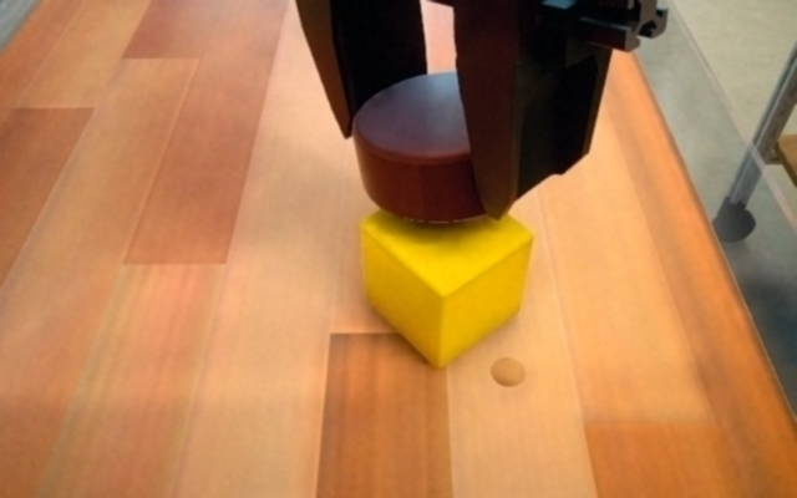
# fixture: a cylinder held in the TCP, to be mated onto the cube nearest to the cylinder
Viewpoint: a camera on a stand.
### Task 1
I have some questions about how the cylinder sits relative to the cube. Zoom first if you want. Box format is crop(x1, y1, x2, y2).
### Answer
crop(280, 40, 640, 400)
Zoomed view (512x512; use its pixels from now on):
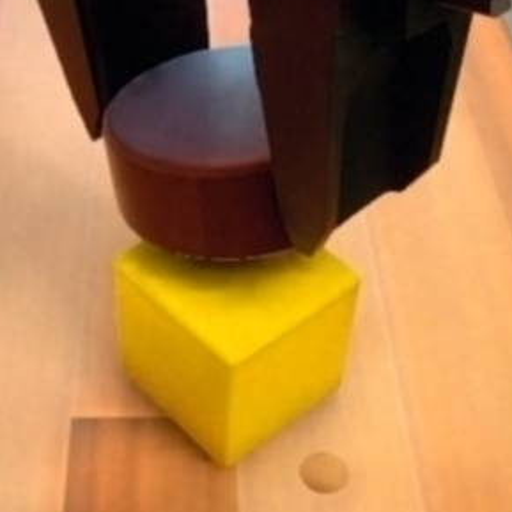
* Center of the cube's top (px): (236, 265)
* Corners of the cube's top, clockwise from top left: (110, 256), (241, 182), (365, 274), (229, 363)
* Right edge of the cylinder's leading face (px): (371, 179)
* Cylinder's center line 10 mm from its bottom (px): (237, 136)
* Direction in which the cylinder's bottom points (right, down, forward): [0.14, 0.77, 0.62]
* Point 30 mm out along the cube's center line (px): (244, 112)
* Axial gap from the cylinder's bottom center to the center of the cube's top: 6 mm
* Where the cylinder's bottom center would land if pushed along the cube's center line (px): (241, 213)
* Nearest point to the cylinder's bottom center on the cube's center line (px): (237, 240)
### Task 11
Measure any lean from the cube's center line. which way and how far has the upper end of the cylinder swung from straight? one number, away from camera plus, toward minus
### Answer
+7°
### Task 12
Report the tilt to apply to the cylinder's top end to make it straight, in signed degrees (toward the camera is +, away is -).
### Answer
+7°
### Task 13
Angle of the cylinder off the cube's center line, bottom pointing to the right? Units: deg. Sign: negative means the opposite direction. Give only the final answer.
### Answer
8
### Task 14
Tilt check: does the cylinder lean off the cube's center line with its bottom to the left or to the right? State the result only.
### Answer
Right
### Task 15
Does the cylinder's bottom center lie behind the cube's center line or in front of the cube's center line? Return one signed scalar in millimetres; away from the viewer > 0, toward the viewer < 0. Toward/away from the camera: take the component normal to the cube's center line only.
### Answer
13
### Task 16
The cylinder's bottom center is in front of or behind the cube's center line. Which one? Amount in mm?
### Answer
Behind, 13 mm
